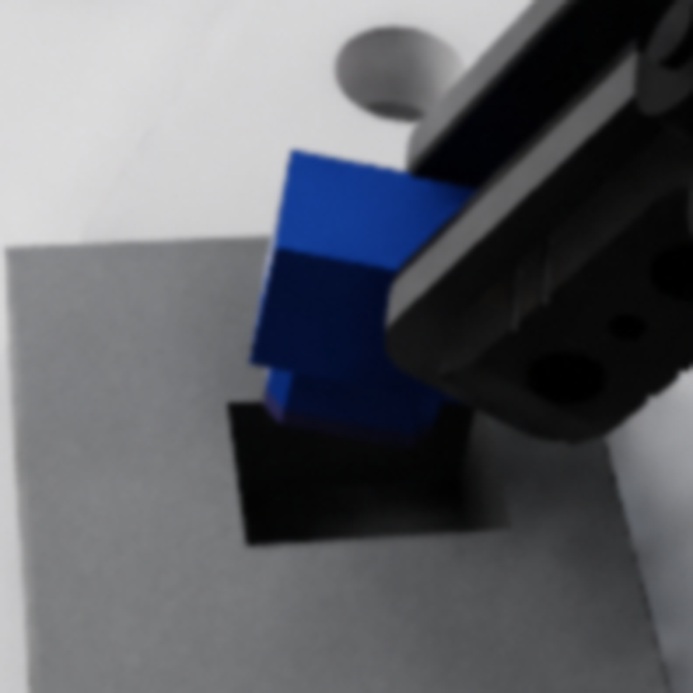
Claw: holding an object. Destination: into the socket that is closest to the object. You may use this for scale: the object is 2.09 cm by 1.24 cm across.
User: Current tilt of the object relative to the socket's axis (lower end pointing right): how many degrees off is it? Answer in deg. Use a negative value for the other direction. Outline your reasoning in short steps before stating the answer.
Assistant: Lower end at [348, 404]
20 mm back along its center line: [386, 264]
If it were straight, that would be at [369, 269]
The difference has a component of 16.2 px right
At about 11.12 px/mm, that's 16.2 / 11.12 = 1.5 mm
Its tail end leans asin(1.5 / 20) = 4° that way, so its lower end points left
=> -4
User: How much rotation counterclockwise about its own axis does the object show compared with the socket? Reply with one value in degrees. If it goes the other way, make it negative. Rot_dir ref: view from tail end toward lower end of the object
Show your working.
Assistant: Across its lower end, its midline runs from [264, 388] to [431, 419]
Matched to the socket, that would run from [264, 404] to [430, 404]
So it's rolled about 14° clockwise
=> -14
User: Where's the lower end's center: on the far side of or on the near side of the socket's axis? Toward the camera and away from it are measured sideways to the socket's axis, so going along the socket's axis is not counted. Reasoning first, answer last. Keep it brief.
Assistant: Lower end at [348, 404], socket at [366, 465]
Gap along the axis ≈ 3.0 mm
Pushed straight in, it lands at [345, 422]
Its miss has a component of 38.3 px to the far side
Scale that way ≈ 8.24 px/mm
Offset = 38.3 / 8.24 = 4.6 mm
=> far side
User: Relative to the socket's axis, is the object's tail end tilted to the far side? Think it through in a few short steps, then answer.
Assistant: If it were straight, the object would be seen about 38° from end-on
It's seen about 41° from end-on
Its tail end leans 41 - 38 = 3° to the far side, so its lower end points to the near side
=> yes
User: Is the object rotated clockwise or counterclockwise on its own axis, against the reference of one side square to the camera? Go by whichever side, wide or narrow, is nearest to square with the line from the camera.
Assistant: counterclockwise
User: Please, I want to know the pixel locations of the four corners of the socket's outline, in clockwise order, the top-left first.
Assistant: [226, 402], [480, 389], [510, 529], [246, 546]
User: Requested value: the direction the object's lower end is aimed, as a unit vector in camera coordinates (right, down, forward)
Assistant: [-0.17, 0.64, 0.75]
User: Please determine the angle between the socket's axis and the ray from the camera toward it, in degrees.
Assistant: 36
